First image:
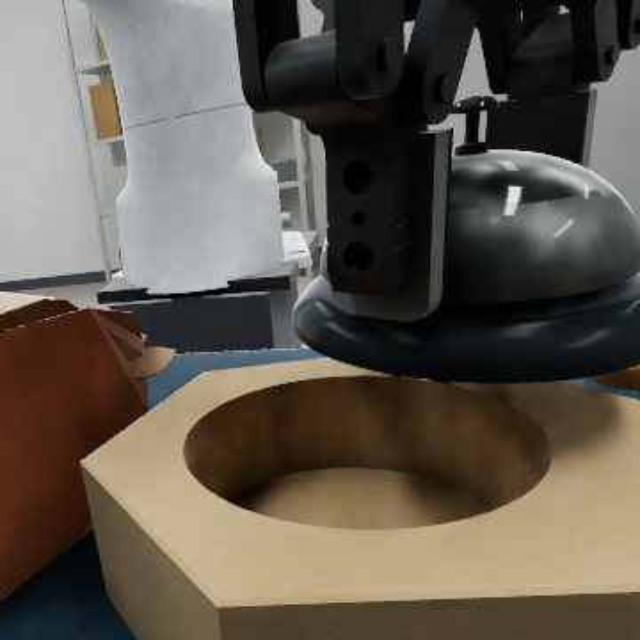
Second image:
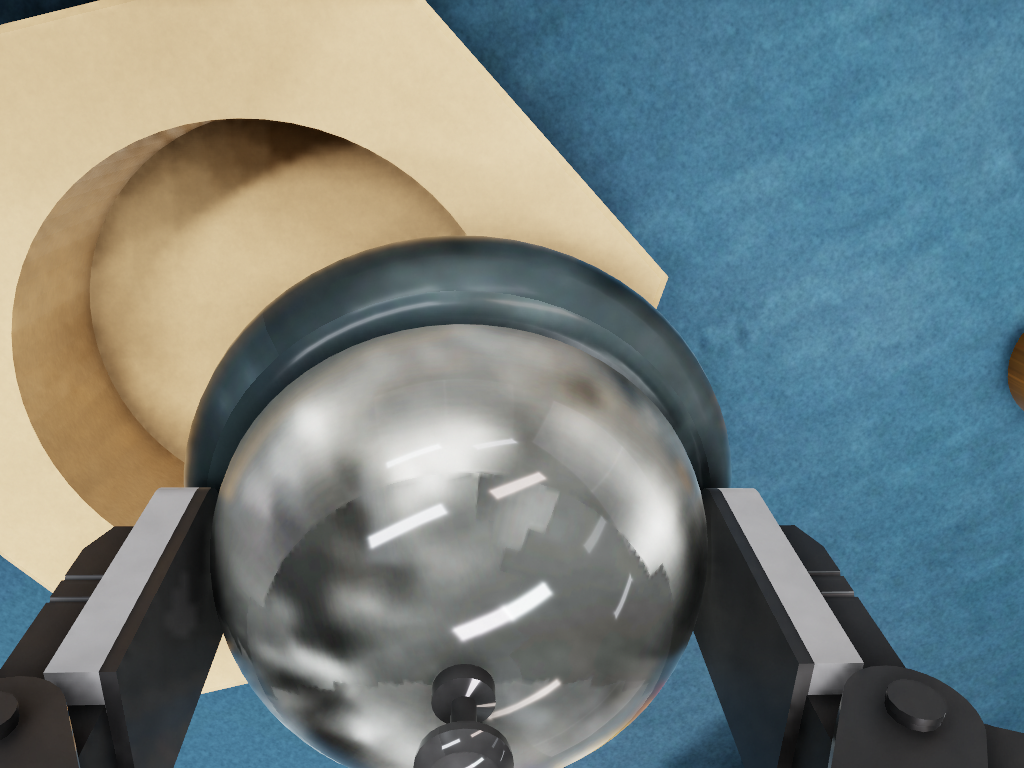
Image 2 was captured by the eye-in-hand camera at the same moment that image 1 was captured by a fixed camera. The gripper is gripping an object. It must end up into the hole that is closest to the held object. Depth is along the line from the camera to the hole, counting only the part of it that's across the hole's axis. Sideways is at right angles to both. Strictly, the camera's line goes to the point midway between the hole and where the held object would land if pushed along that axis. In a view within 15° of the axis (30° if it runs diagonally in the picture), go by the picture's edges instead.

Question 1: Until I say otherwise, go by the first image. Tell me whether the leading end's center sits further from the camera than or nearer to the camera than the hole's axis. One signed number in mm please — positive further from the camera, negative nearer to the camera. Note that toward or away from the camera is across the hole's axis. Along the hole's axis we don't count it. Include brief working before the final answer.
The first image: leading end at (460, 319), hole at (347, 435)
The second image: leading end at (462, 494), hole at (266, 372)
Let g be the gap along the axis, d the offset away from the first image's camera, and s the offset to the right in the first image
s ≈ 26.6 mm
In the first image it looks 29.2 mm out along the axis: 0.9 g + 0.44 d - 0.04 s = 29.2
In the second image it looks 0.9 mm out along the axis: 0.39 g - 0.81 d + 0.43 s = 0.9
Solving: g = 22.1 mm, d = 23.6 mm
So: 23.6

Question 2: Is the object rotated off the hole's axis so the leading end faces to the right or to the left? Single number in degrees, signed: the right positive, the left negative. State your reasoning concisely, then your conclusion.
Leading end at (460, 319)
50 mm back along its center line: (473, 112)
If it were straight, that would be at (457, 114)
The difference has a component of 15.2 px to the right
At about 5.15 px/mm, that's 15.2 / 5.15 = 3.0 mm
Its tail end leans asin(3.0 / 50) = 3° that way, so its leading end points to the left
So: -3

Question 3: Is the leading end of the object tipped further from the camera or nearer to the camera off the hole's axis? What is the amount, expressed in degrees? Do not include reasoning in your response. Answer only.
2 deg further

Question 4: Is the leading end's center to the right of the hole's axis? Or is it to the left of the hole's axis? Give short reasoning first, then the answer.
Leading end at (460, 319), hole at (347, 435)
Gap along the axis ≈ 22.1 mm
Pushed straight in, it lands at (461, 398)
Its miss has a component of 115.4 px to the right
Scale that way ≈ 4.34 px/mm
Offset = 115.4 / 4.34 = 26.6 mm
So: Right
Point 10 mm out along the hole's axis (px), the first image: (344, 399)
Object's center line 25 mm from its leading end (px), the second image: (463, 597)
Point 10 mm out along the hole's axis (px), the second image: (253, 393)
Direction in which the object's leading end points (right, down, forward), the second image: [-0.06, -0.41, 0.91]
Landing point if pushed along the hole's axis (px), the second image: (462, 437)
